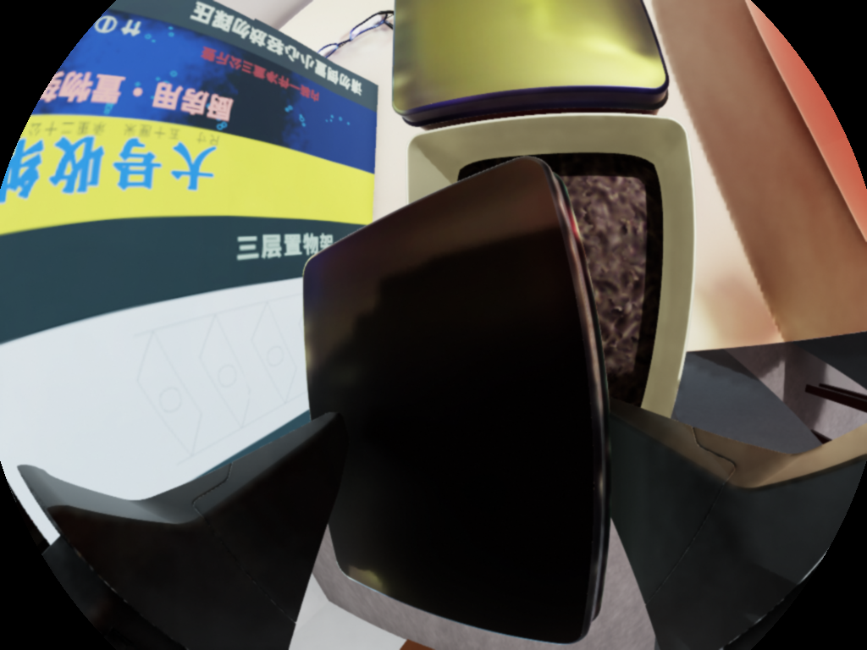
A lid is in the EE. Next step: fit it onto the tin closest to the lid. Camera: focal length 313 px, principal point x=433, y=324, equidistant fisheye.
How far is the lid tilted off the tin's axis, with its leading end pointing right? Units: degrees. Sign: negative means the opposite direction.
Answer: +8
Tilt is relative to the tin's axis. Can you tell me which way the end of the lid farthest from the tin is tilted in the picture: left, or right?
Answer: Left
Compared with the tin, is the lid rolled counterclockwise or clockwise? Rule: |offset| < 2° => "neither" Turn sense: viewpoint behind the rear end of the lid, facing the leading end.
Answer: counterclockwise
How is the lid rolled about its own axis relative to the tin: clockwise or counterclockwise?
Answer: counterclockwise
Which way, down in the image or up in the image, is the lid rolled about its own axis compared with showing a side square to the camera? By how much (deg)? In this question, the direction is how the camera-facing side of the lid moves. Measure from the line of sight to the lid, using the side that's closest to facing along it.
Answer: 17° down
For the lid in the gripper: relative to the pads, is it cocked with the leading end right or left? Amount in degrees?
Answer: 29° right
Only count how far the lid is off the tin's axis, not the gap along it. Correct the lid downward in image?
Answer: No
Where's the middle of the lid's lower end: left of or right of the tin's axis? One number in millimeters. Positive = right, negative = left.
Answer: -22.9
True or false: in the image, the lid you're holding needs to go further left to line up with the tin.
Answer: False
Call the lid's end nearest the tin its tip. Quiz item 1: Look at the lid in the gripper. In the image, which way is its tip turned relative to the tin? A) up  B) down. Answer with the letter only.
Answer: B
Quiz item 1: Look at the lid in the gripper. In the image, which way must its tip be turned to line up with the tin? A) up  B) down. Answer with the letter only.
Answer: A
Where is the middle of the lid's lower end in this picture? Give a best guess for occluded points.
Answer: x=433, y=428
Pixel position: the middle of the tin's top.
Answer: x=540, y=319
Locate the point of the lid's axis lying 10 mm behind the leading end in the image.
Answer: x=411, y=435
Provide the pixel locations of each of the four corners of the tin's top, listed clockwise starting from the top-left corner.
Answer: x=403, y=134, x=687, y=117, x=640, y=503, x=414, y=455
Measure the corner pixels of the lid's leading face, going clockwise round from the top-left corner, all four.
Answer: x=322, y=263, x=558, y=163, x=597, y=625, x=356, y=564
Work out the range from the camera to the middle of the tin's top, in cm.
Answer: 9.2 cm
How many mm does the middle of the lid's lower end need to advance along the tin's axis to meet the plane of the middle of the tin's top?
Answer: Can't tell exactly when looking along the axis: probably 21 to 32 mm. A side view would help.
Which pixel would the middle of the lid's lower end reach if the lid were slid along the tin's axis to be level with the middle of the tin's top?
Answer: x=464, y=396
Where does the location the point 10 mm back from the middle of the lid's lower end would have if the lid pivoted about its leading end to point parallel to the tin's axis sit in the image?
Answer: x=415, y=446
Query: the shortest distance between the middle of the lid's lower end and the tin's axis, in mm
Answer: 37.1
